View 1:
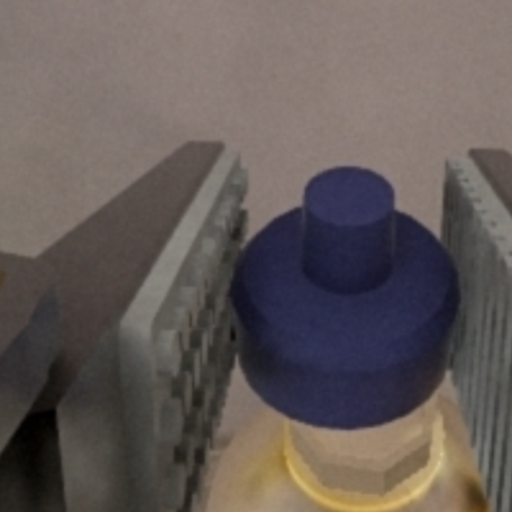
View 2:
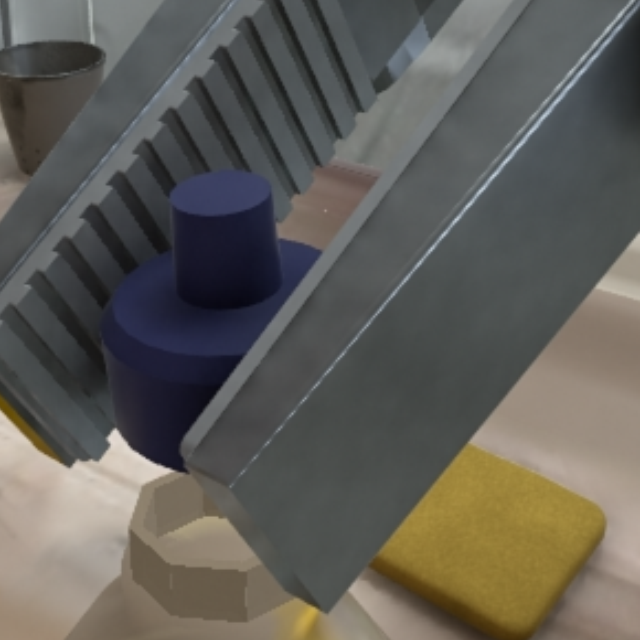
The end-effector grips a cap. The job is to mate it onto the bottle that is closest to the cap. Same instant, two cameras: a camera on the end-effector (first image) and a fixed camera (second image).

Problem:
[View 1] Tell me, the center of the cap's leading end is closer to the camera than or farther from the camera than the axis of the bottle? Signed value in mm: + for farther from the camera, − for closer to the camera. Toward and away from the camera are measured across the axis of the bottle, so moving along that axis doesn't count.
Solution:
-1
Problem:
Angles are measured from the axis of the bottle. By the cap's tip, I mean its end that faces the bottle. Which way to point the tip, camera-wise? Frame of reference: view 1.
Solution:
Away from the camera.
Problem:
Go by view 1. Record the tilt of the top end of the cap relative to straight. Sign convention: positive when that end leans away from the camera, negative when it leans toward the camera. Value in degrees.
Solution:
4°
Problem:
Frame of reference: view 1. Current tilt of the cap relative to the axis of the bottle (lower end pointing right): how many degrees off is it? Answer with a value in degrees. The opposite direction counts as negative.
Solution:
-1
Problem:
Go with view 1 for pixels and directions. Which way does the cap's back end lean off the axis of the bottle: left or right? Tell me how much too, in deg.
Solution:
1° right
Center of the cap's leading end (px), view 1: (344, 339)
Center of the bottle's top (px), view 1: (365, 402)
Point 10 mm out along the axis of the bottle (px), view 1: (366, 359)
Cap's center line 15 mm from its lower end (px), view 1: (347, 246)
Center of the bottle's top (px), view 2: (221, 511)
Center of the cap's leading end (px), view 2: (240, 398)
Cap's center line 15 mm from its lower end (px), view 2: (227, 262)
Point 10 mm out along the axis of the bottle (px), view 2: (219, 432)
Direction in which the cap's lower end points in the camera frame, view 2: [0.11, 0.80, 0.58]
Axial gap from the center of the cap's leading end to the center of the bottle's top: 15 mm
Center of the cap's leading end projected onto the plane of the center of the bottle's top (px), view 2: (242, 519)
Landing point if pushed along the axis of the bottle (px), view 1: (345, 406)
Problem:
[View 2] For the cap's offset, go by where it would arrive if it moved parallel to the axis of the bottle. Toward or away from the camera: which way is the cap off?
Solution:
Toward the camera
